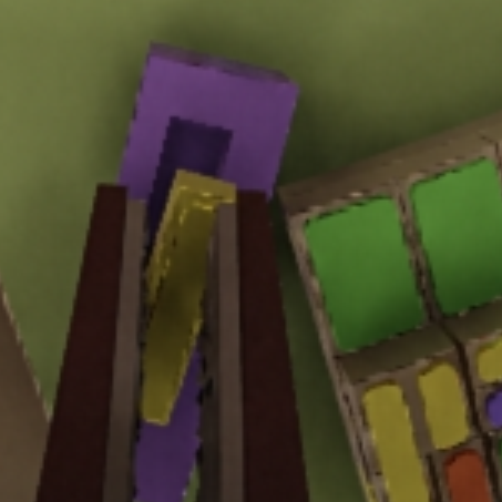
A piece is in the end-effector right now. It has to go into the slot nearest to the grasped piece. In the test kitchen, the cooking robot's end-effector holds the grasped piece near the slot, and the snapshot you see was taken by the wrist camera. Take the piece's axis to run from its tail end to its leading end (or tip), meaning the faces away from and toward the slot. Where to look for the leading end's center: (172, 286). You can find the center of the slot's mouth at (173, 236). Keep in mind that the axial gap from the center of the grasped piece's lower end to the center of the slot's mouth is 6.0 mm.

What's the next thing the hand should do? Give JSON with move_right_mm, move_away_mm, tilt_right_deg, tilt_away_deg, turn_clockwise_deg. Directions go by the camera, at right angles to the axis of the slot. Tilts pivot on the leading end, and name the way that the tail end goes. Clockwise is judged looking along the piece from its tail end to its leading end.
{"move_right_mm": 0.5, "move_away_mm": -5.3, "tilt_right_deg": 0, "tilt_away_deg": -1, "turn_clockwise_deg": -3}

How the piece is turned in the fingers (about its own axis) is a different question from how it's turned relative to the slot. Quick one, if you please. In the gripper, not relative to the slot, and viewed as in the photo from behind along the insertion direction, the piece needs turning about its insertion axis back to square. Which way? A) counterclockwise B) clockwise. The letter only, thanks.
A

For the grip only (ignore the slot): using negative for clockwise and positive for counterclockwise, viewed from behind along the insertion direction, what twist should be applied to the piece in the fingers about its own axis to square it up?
13°
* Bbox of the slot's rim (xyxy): [115, 116, 233, 348]
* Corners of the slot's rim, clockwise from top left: (170, 116), (233, 130), (175, 348), (115, 335)
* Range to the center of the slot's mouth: 13.3 cm
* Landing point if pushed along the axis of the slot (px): (171, 272)
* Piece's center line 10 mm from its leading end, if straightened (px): (173, 312)
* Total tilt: 1°
